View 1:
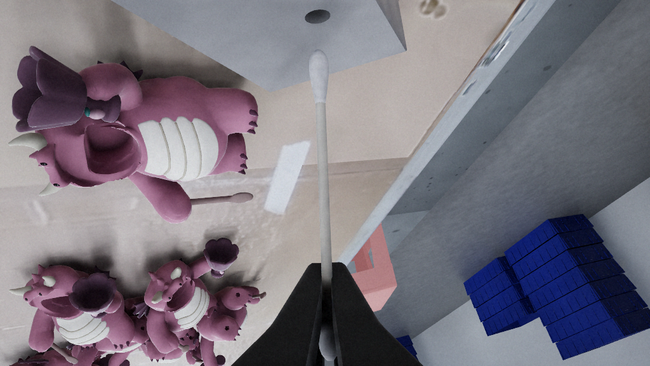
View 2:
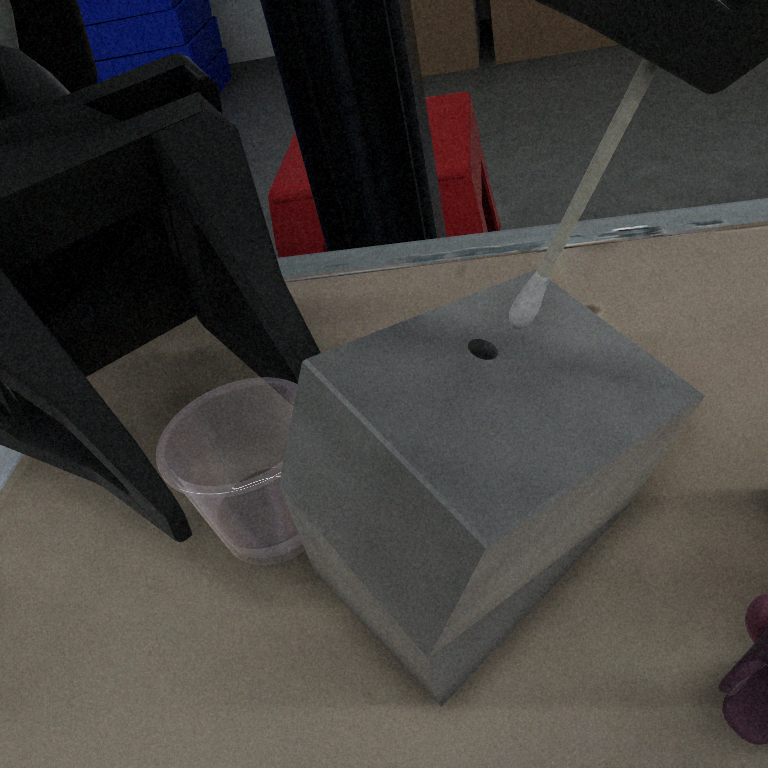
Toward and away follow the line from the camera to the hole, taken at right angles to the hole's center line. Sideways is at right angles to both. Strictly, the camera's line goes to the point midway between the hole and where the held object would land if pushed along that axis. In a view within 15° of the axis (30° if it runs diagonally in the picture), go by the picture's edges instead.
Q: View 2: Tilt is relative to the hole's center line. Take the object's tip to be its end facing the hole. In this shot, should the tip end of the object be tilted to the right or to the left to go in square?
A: It should be tilted to the right.
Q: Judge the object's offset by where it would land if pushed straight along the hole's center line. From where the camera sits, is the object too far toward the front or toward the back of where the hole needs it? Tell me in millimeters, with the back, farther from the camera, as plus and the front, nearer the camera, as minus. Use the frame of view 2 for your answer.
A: +2 mm
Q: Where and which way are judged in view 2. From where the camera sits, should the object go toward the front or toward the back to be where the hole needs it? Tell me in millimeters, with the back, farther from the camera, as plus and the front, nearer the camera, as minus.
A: -2 mm
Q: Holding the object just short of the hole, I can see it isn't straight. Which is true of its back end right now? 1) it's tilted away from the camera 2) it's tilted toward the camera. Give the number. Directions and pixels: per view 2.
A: 2
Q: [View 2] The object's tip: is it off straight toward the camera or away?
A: Away, by 5°.
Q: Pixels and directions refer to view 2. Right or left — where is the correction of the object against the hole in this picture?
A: Left
